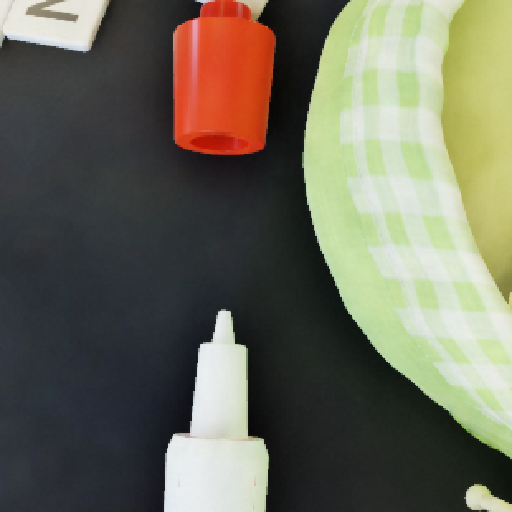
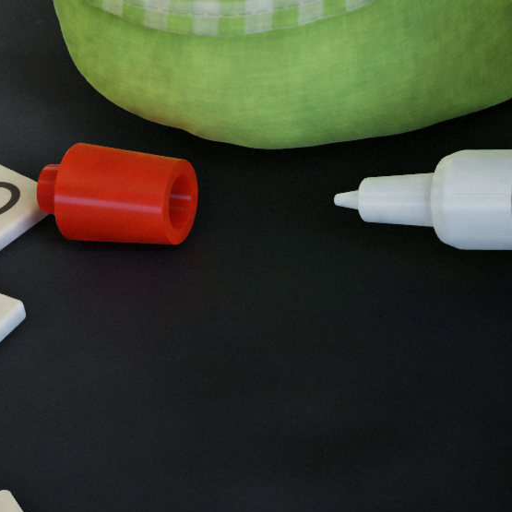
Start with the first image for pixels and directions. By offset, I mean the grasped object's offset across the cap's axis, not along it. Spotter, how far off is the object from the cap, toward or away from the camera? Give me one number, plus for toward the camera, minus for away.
+2.4 mm
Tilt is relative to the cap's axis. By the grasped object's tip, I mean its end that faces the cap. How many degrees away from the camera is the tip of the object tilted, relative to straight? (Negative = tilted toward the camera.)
7°
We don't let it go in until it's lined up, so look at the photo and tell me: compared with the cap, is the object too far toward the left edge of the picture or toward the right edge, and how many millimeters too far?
Toward the right edge, 2.3 mm
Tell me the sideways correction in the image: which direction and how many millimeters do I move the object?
Left, 2.3 mm
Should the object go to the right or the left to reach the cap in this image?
The left
